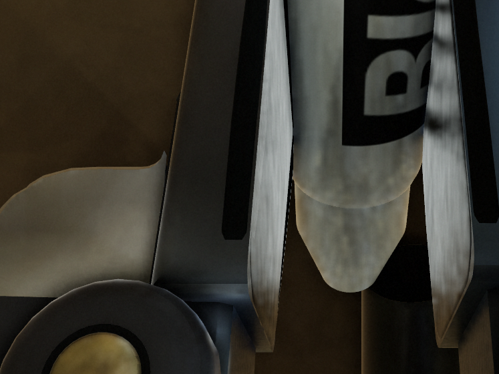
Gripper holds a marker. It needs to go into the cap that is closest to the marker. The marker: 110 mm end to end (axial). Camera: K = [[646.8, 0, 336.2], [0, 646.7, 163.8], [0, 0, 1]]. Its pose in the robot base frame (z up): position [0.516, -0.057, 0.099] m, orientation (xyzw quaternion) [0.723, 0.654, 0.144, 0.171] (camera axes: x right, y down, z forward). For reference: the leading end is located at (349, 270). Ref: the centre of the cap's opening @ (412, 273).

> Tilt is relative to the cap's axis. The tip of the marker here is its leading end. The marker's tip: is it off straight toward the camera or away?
Away, by 14°.

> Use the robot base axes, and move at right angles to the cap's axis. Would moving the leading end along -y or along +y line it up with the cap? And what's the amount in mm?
9.0 mm +y

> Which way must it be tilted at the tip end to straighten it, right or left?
right

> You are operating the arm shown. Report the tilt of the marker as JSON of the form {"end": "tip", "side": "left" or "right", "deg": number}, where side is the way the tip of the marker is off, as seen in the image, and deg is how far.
{"end": "tip", "side": "left", "deg": 6}

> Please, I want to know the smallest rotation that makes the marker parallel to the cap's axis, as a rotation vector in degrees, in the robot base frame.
[0, -14, 7]

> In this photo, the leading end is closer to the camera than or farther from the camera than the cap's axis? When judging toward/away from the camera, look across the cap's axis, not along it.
Closer

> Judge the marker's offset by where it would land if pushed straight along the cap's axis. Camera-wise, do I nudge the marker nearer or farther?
farther

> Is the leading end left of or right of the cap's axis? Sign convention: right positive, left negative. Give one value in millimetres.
-9.0

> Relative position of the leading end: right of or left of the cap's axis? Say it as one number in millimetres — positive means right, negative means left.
-9.0

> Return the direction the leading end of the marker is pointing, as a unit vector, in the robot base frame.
[0.97, -0.11, -0.23]

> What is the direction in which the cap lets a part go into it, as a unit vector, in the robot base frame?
[1.00, 0.00, 0.01]
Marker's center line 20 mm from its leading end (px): (352, 159)
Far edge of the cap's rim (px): (408, 246)
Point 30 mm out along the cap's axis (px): (400, 80)
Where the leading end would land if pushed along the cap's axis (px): (352, 296)
